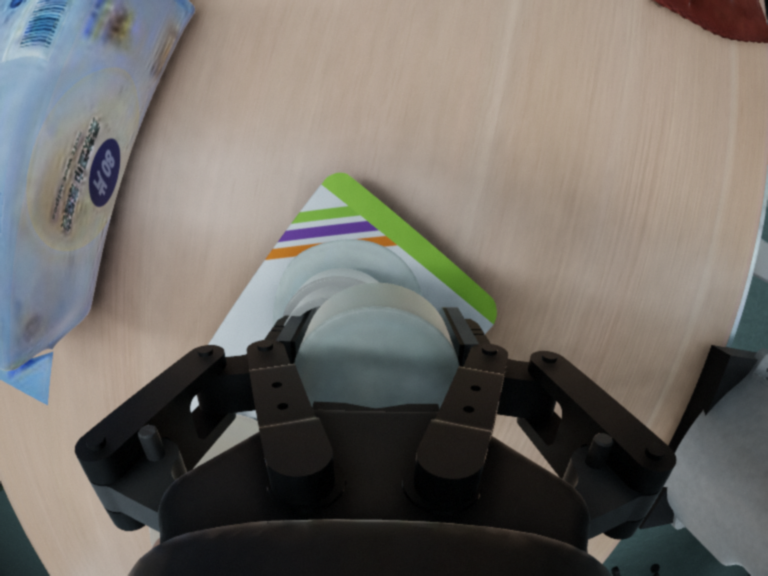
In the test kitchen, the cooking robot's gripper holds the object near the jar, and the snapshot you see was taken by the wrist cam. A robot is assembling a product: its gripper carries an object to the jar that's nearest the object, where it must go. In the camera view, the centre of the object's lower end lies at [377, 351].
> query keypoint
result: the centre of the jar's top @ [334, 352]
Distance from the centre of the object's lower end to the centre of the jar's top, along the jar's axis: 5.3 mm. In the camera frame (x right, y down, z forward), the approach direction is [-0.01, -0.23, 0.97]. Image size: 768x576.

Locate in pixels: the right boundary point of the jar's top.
[391, 361]
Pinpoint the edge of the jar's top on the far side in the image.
[327, 401]
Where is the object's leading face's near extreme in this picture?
[389, 283]
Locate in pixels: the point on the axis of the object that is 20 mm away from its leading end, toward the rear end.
[376, 381]
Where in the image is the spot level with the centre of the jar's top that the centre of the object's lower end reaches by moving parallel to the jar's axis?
[377, 346]
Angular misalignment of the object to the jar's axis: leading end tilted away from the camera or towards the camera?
Towards
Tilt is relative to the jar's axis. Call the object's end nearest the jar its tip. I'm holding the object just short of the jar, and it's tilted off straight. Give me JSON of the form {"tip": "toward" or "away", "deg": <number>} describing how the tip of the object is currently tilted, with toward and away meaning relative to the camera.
{"tip": "toward", "deg": 5}
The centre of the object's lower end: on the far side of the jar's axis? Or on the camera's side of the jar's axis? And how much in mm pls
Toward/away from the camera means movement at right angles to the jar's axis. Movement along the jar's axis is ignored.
Camera's side, 5.4 mm
